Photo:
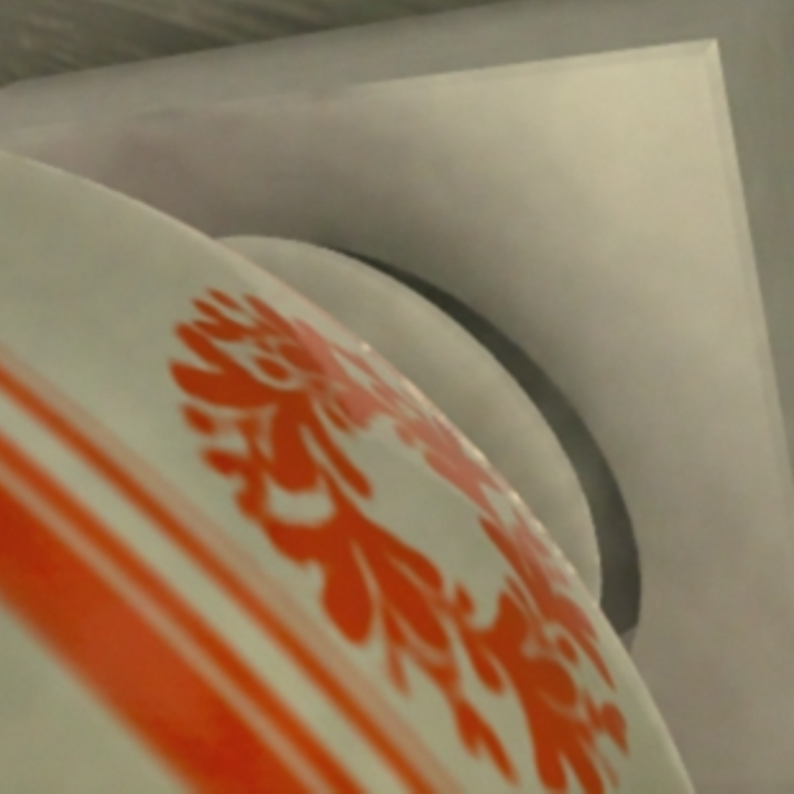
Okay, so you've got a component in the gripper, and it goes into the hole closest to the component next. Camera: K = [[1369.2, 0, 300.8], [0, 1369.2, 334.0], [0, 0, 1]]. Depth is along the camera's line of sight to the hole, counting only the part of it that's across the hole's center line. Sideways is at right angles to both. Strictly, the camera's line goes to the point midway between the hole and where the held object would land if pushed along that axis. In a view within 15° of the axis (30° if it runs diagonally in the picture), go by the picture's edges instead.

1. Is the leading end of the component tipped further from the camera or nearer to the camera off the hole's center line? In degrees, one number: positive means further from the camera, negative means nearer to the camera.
-6.2

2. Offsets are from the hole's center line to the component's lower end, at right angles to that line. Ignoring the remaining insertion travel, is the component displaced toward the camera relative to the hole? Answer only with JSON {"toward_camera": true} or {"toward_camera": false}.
{"toward_camera": true}

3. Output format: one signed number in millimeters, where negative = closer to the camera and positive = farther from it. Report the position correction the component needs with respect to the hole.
6.0
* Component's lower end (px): [352, 472]
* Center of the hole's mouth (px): [363, 507]
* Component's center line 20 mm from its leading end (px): [209, 623]
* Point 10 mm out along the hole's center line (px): [304, 571]
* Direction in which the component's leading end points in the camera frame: [0.58, -0.53, 0.62]
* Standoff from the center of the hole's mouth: 3.2 mm
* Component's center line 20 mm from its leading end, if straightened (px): [217, 610]
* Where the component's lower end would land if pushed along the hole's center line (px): [370, 453]
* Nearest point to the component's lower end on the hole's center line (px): [345, 527]
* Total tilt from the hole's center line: 6.2°
